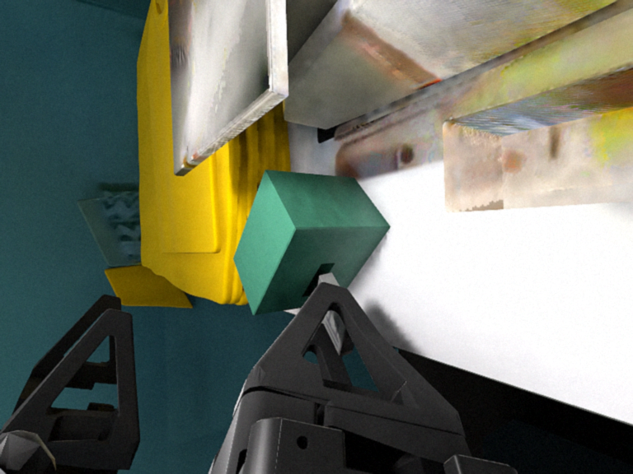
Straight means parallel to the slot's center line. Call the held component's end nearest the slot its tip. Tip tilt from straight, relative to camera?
6° away from the camera.
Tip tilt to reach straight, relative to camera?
6° toward the camera.
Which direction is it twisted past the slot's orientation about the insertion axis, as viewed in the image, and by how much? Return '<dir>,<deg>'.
counterclockwise,16
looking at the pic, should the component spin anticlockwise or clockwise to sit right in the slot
clockwise
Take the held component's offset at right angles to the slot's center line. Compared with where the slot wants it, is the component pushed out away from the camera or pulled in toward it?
Pushed out
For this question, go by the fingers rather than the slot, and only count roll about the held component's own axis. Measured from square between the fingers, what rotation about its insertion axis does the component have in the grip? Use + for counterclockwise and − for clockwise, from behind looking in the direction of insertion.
16°
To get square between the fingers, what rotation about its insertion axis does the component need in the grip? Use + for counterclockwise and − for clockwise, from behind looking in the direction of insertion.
-16°
